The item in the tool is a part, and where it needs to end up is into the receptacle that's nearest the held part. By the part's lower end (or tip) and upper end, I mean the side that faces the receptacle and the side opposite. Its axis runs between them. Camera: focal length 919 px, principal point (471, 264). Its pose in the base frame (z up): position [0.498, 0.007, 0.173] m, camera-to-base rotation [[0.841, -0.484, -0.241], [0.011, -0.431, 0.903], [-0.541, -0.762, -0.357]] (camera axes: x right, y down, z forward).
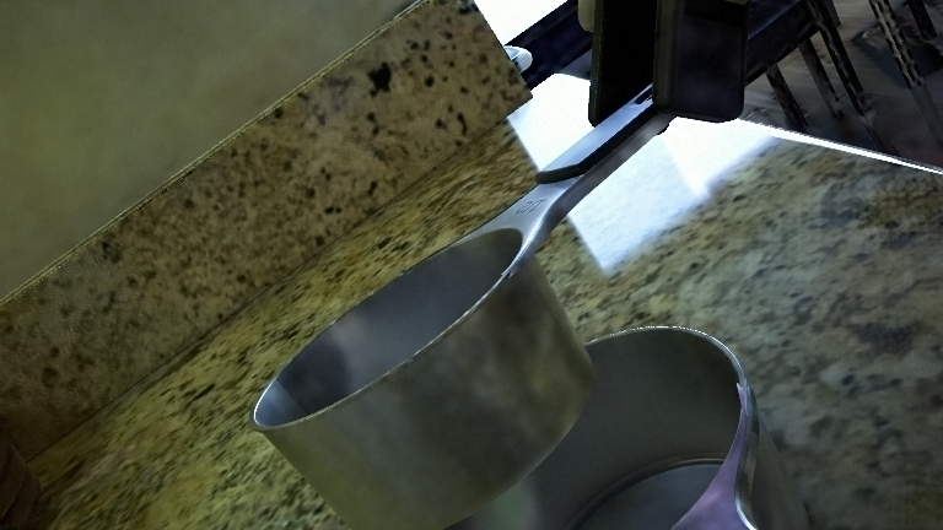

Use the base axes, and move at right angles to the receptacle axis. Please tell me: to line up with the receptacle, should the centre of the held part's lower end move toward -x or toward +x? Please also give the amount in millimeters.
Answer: +x, 15.4 mm
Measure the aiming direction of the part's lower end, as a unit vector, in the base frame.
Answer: [0.01, -0.14, -0.99]
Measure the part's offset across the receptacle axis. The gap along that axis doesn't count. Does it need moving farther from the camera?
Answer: Yes.
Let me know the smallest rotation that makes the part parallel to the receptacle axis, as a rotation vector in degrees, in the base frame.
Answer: [8, 1, 0]
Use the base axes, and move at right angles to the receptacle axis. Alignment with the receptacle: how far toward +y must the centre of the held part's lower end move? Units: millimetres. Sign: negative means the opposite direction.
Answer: 10.5
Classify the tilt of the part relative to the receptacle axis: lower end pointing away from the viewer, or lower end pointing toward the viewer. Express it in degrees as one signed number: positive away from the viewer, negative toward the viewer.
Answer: -8
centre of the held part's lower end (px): (473, 442)
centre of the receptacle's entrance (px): (575, 449)
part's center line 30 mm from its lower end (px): (398, 337)
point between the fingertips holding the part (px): (661, 122)
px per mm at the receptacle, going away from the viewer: 2.4
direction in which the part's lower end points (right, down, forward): [0.54, 0.81, 0.23]
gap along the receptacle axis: 21.0 mm
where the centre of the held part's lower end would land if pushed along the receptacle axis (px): (522, 505)
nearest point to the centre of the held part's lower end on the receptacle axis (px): (530, 386)
